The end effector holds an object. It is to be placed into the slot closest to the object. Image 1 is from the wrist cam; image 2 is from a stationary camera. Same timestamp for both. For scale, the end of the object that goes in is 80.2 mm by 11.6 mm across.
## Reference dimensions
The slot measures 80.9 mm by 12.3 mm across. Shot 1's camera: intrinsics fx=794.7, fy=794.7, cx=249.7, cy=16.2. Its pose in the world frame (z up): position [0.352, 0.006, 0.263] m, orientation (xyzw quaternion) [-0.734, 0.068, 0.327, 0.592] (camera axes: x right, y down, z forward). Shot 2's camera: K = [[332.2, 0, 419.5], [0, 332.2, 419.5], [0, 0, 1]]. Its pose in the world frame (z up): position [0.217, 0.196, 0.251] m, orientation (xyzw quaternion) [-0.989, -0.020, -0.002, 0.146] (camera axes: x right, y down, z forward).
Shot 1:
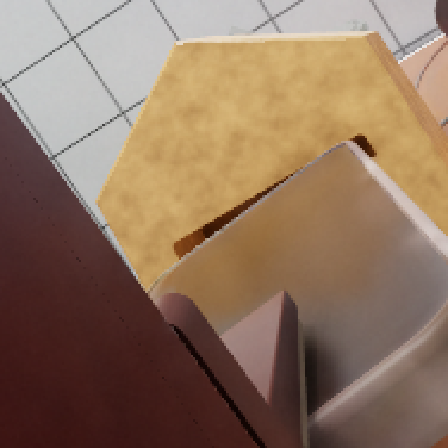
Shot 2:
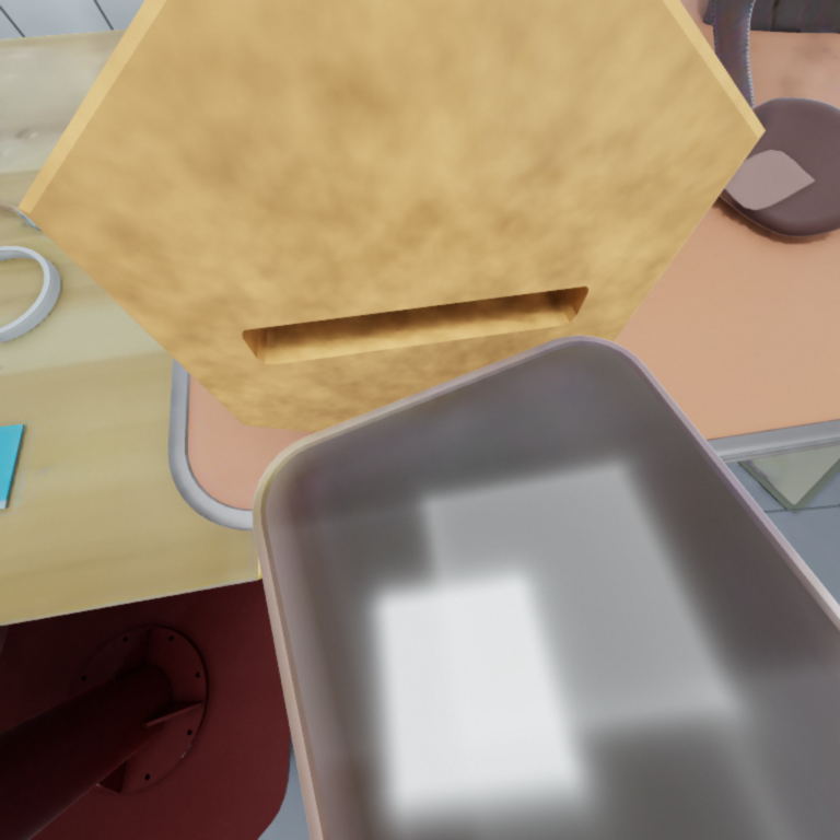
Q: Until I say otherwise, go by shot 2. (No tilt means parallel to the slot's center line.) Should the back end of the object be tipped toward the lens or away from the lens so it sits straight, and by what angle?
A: Toward the lens, 6.2°
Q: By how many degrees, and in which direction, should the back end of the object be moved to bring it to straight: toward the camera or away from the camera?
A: 6.2°, toward the camera
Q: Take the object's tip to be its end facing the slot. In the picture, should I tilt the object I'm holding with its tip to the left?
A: No
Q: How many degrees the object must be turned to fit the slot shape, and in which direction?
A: 4.7° clockwise
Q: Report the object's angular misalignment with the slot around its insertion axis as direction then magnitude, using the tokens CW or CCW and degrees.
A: CCW 4.7
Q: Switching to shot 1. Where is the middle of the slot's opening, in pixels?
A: [272, 205]
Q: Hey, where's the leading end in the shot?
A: [258, 221]
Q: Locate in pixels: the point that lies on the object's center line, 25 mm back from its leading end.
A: [258, 240]
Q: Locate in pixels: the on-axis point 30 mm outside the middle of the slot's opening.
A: [252, 229]
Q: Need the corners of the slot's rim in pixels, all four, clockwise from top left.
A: [170, 244], [362, 132], [382, 163], [188, 275]
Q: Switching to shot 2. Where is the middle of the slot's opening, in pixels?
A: [421, 327]
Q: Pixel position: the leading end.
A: [433, 395]
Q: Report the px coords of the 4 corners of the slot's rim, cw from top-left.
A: [238, 331], [592, 285], [571, 324], [262, 366]
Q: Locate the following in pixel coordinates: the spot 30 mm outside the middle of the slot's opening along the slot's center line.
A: [445, 437]
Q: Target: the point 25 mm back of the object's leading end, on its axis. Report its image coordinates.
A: [485, 505]
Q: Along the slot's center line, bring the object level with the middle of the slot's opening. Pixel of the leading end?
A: [418, 327]
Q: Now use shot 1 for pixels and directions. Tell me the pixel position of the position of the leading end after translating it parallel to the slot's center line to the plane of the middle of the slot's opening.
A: [271, 206]
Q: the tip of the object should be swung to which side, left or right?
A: right
